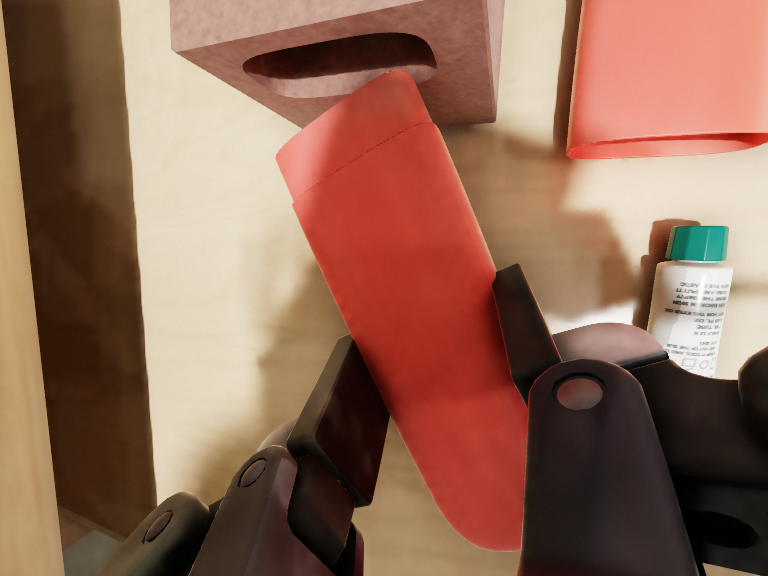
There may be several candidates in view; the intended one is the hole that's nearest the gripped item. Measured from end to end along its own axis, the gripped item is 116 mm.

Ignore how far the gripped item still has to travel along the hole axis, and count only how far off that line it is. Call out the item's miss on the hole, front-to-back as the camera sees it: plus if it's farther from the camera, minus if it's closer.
+6.6 mm
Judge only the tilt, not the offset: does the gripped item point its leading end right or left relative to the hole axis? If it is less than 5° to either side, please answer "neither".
Left
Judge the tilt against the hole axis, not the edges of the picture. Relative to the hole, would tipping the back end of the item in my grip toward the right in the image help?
No
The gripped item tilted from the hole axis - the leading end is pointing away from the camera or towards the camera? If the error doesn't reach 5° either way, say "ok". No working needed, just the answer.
Away
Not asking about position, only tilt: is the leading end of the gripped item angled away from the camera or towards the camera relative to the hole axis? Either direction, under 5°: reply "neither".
Away
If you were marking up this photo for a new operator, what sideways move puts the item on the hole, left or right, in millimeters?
Left, 1.1 mm
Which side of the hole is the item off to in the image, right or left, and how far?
Right, 1.1 mm
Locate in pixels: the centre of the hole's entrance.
(338, 71)
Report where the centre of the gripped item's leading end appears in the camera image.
(342, 122)
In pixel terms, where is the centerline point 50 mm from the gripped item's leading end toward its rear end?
(419, 300)
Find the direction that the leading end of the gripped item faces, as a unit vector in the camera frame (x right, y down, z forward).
[-0.40, -0.92, -0.01]
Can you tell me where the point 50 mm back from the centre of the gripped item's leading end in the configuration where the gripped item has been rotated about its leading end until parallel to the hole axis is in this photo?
(338, 313)
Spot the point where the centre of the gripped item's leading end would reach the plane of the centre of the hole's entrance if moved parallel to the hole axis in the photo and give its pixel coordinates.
(343, 84)
